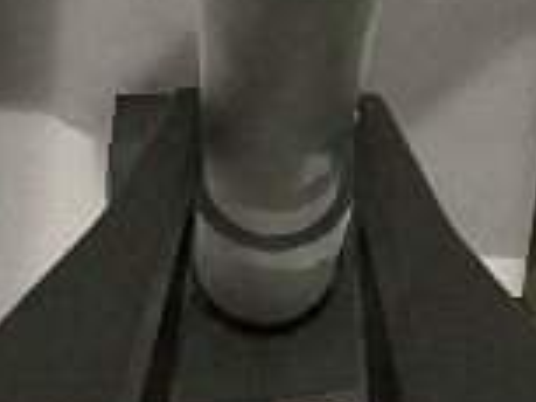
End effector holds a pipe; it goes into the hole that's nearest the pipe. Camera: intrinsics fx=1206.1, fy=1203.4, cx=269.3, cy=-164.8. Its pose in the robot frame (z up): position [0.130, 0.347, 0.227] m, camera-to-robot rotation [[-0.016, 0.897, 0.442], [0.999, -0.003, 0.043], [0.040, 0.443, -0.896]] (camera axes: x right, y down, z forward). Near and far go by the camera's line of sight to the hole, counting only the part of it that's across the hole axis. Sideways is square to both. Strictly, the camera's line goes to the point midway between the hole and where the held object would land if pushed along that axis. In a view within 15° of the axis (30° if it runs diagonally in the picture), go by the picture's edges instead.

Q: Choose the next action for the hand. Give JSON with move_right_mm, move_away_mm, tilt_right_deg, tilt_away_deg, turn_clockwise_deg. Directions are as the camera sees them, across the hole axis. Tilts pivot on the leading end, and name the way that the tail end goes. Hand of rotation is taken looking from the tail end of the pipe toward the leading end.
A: {"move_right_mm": -0.4, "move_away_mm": 0.2, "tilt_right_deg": 4, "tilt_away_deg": 5, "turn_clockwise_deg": 0}
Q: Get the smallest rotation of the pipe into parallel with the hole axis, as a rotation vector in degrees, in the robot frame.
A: [-3, -3, -5]
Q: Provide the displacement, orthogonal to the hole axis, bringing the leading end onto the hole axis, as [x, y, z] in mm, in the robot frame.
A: [-0.2, -0.3, -0.3]
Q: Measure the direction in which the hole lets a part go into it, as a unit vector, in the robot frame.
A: [0.89, -0.10, -0.45]
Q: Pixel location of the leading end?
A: (265, 248)
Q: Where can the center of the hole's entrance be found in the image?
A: (262, 251)
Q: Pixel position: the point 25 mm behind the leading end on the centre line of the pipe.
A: (268, 209)
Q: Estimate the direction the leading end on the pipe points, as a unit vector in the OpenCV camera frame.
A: [-0.03, 0.55, 0.83]
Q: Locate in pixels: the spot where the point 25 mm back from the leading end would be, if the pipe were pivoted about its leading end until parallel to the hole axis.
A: (284, 201)
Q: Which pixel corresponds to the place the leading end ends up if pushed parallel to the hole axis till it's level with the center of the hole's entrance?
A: (263, 253)
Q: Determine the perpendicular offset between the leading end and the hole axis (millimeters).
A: 0.4
